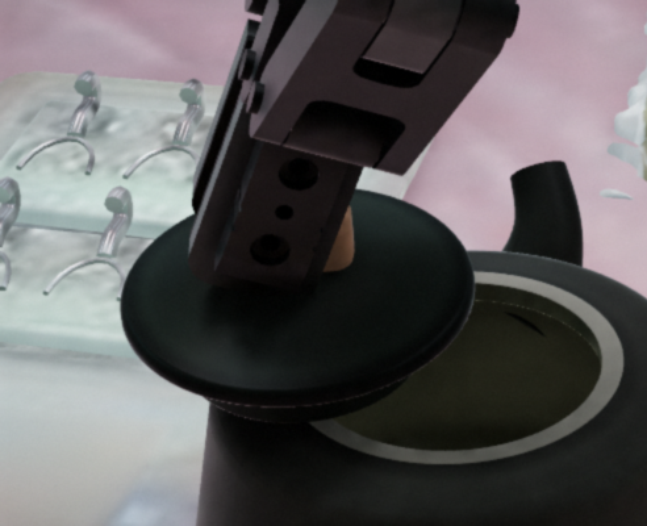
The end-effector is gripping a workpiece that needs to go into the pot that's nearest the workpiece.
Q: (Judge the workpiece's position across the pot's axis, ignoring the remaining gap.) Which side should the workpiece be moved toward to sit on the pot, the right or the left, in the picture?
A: right
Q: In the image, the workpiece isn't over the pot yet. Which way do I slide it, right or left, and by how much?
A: Right, 25.6 mm
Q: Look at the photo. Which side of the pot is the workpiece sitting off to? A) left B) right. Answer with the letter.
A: A
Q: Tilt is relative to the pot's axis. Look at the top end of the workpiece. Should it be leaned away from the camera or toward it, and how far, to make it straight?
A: Away from the camera, 3 degrees
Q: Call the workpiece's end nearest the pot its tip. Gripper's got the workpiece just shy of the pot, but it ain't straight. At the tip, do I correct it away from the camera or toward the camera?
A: Toward
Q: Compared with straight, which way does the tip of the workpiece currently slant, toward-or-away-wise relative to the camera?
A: Away from the camera
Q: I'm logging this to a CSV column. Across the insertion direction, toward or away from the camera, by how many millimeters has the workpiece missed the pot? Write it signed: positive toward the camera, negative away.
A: -3.5
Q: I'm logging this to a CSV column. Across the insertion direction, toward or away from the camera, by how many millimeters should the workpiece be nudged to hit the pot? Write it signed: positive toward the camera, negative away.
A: 3.5
